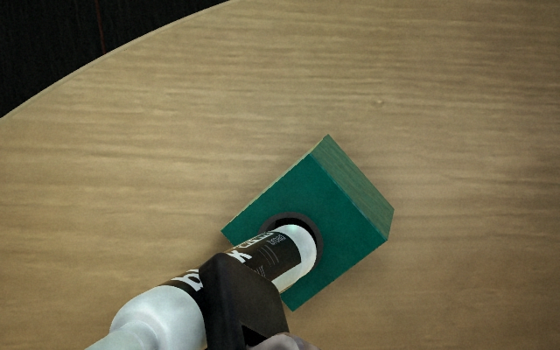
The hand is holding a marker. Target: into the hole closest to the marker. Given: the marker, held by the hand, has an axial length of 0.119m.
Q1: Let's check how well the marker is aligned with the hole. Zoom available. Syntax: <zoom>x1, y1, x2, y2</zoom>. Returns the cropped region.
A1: <zoom>210, 150, 360, 300</zoom>
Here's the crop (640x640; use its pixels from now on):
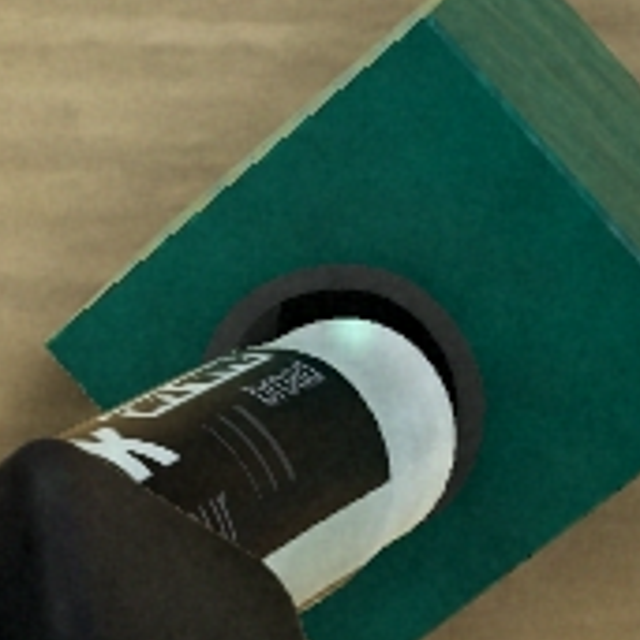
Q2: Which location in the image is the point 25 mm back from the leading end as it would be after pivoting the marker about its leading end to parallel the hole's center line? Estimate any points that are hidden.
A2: (262, 558)
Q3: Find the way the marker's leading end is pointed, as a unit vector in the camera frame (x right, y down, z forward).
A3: [0.33, -0.07, 0.94]
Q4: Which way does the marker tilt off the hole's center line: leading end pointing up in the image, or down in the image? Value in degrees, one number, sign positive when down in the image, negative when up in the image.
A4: +9
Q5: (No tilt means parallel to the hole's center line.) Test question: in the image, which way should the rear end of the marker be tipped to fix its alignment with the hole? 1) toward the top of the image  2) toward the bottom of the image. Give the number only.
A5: 2
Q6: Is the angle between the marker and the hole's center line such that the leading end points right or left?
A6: right
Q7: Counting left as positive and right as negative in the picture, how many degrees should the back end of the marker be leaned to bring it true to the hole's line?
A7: -6°
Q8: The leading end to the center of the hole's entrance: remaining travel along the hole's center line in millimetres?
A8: 9.8 mm
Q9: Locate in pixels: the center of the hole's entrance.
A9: (335, 402)
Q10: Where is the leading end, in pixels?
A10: (342, 430)
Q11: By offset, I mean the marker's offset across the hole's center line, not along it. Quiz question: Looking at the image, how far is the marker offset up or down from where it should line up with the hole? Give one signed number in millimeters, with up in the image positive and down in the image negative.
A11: +1.5 mm
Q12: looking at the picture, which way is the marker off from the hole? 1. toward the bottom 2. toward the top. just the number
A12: 2
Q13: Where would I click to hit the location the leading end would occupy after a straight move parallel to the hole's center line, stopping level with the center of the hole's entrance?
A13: (369, 387)
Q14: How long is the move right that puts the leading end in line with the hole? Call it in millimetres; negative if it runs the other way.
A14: -2.9
